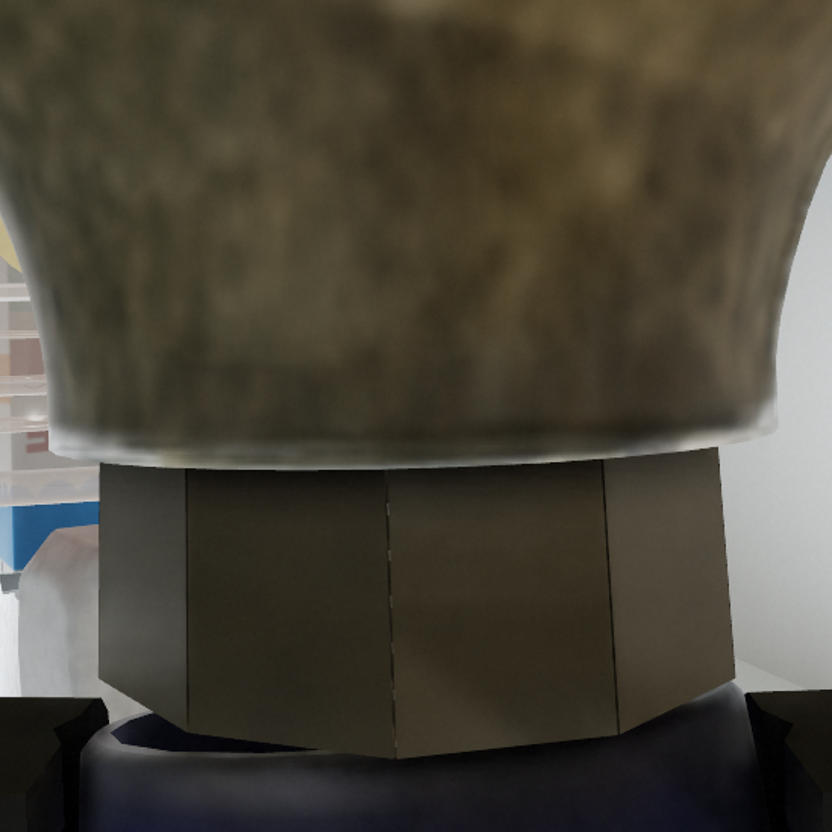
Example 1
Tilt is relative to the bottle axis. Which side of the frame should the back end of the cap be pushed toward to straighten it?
Left
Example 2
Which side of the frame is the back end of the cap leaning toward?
Right
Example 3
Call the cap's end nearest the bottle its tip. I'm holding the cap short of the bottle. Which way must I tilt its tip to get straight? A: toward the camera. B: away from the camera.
A
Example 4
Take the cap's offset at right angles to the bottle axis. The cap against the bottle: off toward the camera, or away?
away
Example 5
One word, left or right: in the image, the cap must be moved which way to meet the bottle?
right
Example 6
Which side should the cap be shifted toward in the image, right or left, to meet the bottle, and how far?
Right, 0.8 mm
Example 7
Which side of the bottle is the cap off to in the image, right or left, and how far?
Left, 0.8 mm
